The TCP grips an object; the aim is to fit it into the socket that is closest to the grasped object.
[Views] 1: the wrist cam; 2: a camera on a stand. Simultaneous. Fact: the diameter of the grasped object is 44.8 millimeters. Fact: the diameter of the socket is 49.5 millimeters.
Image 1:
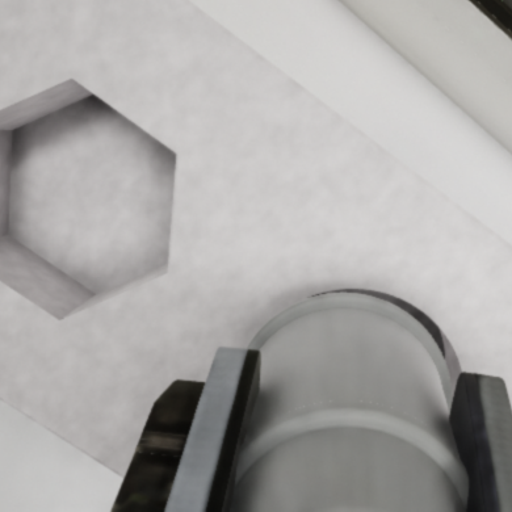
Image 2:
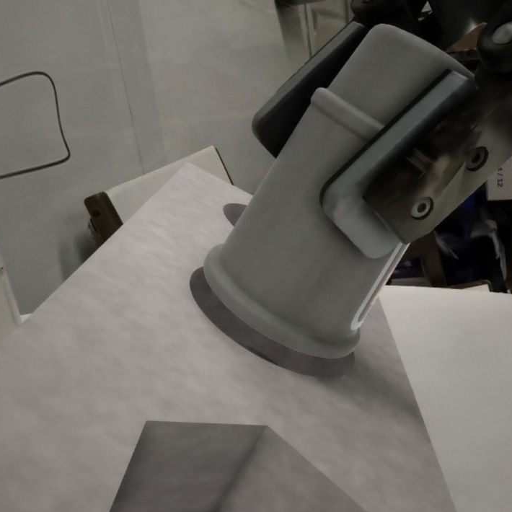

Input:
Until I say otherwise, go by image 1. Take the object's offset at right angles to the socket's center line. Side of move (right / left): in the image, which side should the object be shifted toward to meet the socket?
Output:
Right
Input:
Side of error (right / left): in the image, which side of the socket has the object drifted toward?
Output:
Left
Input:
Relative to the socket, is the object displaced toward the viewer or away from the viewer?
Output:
Toward the viewer
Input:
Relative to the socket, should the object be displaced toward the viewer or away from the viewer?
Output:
Away from the viewer
